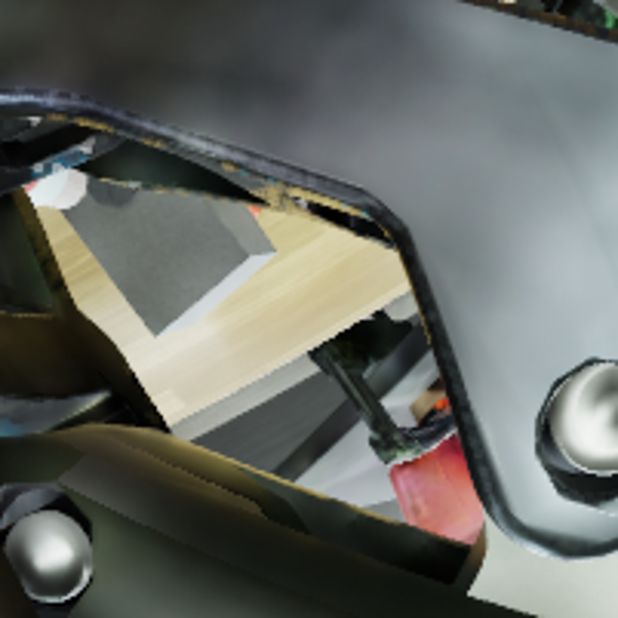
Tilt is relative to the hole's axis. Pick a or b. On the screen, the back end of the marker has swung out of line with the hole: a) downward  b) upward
b

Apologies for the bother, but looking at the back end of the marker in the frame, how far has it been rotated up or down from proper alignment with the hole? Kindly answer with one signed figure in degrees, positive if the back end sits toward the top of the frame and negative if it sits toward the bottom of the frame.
+9°

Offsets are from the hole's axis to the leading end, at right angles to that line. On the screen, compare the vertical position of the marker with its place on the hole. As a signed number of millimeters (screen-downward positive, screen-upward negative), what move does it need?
-3.6 mm

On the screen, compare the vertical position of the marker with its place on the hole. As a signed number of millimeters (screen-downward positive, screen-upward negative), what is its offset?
+3.6 mm
